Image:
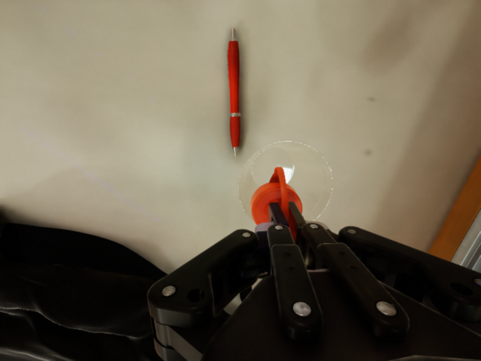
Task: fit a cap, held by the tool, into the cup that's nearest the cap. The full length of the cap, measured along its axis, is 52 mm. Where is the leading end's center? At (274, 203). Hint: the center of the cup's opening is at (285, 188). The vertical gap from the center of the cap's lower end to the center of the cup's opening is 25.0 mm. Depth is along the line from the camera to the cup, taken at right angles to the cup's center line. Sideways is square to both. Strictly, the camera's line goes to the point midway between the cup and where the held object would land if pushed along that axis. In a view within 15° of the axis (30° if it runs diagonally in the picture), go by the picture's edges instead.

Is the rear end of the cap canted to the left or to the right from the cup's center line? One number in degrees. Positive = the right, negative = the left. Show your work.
Leading end at (274, 203)
10 mm back along its center line: (276, 208)
If it were straight, that would be at (276, 208)
The difference has a component of 0.1 px to the left
At about 1.24 px/mm, that's 0.1 / 1.24 = 0.1 mm
Its rear end leans asin(0.1 / 10) = 1° that way, so its leading end points to the right
=> -1

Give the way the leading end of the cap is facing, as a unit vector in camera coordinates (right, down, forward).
[-0.01, -0.29, 0.96]

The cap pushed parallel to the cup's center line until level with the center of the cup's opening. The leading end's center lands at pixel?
(270, 193)
